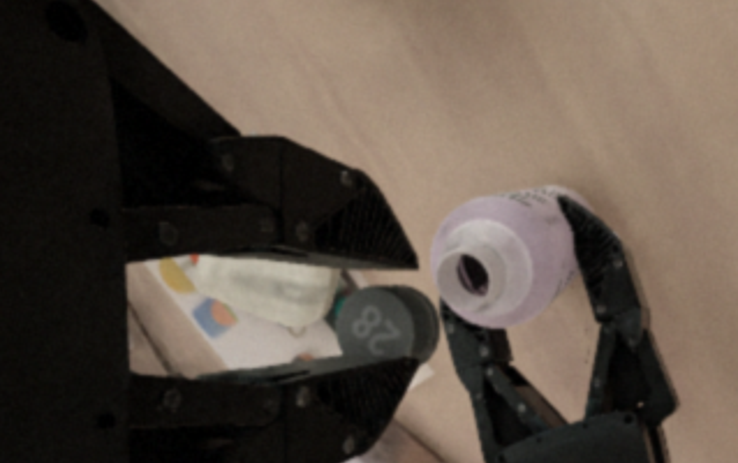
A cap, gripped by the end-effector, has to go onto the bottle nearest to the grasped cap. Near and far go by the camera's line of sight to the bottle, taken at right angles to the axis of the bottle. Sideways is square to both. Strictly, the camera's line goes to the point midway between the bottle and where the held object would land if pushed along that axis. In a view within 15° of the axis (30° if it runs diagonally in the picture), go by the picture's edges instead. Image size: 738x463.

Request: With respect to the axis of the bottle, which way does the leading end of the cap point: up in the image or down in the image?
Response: down

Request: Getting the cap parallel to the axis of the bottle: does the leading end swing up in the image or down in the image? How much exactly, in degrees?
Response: 14° up

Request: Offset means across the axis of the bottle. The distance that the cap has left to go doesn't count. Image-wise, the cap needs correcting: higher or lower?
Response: Higher

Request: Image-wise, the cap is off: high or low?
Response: Low

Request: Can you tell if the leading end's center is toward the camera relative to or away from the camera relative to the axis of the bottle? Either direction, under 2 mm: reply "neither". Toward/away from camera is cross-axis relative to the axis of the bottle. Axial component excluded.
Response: away

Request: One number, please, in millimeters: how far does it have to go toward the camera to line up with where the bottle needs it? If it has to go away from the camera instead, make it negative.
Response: +16 mm
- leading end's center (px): (401, 328)
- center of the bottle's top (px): (463, 280)
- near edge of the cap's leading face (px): (437, 309)
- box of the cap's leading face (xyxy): [363, 285, 441, 370]
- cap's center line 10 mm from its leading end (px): (386, 329)
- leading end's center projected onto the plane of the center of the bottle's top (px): (437, 307)
